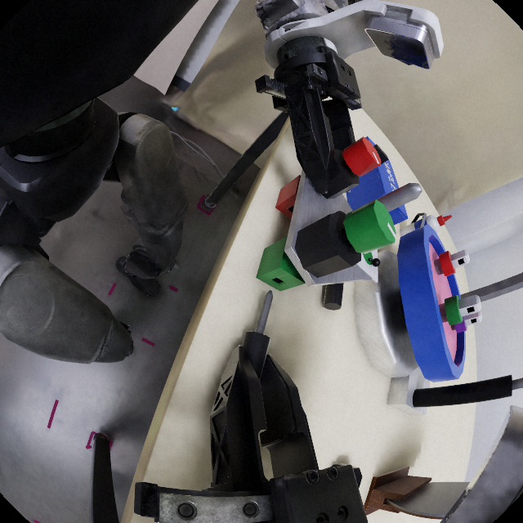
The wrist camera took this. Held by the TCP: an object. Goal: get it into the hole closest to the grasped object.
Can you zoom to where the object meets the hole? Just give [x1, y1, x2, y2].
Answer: [240, 240, 340, 340]
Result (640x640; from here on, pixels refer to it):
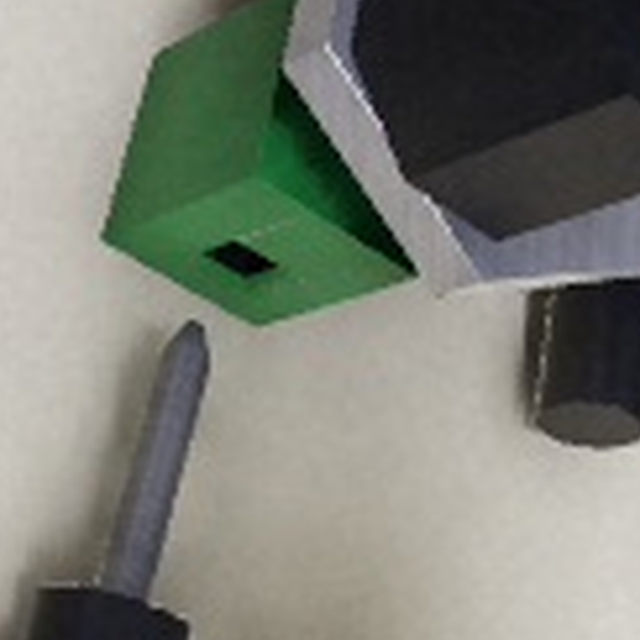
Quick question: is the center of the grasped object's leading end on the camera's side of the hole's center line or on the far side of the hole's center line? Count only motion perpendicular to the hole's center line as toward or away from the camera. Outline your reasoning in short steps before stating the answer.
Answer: Leading end at (195, 322), hole at (240, 263)
Gap along the axis ≈ 9.4 mm
Pushed straight in, it lands at (217, 239)
Its miss has a component of 17.7 px towards the camera
Scale that way ≈ 4.56 px/mm
Offset = 17.7 / 4.56 = 3.9 mm
Answer: Camera's side
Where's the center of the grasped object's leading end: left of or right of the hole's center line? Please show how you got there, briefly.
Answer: Leading end at (195, 322), hole at (240, 263)
Gap along the axis ≈ 9.4 mm
Pushed straight in, it lands at (217, 239)
Its miss has a component of 28.2 px left
Scale that way ≈ 9.97 px/mm
Offset = 28.2 / 9.97 = 2.8 mm
Answer: Left
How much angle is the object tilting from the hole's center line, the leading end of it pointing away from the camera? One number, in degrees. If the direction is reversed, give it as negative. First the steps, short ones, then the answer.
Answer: If it were straight, the object would be seen about 66° from end-on
It's seen about 66° from end-on
Its tail end leans 66 - 66 = 0°
Answer: 0
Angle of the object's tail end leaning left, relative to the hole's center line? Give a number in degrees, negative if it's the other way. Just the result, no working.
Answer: 0
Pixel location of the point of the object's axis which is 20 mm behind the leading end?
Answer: (143, 515)
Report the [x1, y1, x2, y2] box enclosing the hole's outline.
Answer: [198, 242, 282, 283]
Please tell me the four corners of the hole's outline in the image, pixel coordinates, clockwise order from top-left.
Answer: (198, 257), (236, 242), (282, 269), (243, 283)
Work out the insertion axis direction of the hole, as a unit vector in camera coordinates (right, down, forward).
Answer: [0.25, -0.83, 0.51]
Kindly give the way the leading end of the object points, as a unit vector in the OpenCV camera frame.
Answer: [0.25, -0.83, 0.49]
